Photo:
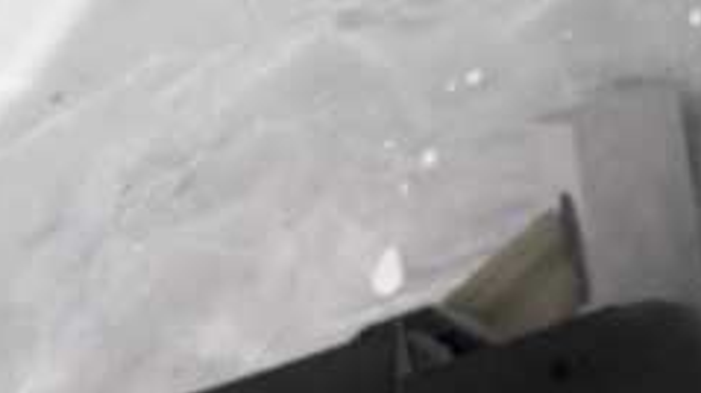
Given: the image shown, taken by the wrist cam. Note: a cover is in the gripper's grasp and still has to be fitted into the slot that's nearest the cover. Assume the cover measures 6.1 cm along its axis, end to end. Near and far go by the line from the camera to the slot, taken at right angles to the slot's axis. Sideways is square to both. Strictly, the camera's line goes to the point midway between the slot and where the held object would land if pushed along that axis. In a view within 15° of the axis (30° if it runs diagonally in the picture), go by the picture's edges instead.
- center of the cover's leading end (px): (569, 252)
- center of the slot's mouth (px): (574, 249)
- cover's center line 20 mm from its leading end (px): (521, 300)
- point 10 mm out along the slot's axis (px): (541, 265)
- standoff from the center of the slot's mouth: 1 mm
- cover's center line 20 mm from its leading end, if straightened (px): (498, 284)
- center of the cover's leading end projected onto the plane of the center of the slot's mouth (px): (573, 250)
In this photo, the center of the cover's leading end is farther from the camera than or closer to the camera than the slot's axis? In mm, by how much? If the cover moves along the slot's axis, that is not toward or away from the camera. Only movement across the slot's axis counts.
0 mm
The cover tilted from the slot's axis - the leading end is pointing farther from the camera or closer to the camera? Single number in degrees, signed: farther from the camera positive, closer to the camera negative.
13.7
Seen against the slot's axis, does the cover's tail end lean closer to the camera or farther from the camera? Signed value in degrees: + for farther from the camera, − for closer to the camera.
-13.7
